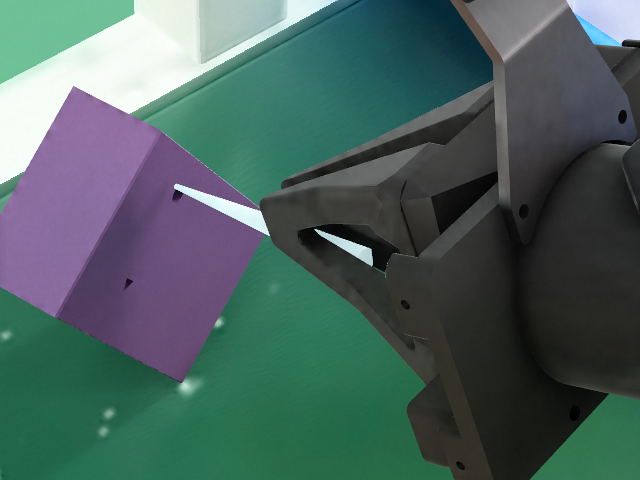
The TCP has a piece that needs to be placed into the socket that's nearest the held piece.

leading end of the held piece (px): (175, 186)
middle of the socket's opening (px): (178, 194)
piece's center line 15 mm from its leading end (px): (217, 203)
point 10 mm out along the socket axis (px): (206, 209)
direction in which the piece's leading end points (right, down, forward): [-0.78, -0.32, 0.54]
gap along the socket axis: 3 mm
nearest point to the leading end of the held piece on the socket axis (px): (186, 198)
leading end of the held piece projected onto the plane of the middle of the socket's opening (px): (167, 181)
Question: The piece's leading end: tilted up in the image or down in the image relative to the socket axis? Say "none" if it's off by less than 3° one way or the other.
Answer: down
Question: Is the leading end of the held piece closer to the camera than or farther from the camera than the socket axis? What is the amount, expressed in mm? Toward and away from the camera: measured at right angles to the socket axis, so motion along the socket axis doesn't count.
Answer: 9 mm closer
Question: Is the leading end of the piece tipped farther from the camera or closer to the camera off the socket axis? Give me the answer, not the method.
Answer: farther
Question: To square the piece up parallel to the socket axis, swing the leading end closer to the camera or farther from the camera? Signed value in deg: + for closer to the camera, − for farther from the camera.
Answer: 9
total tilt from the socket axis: 10°
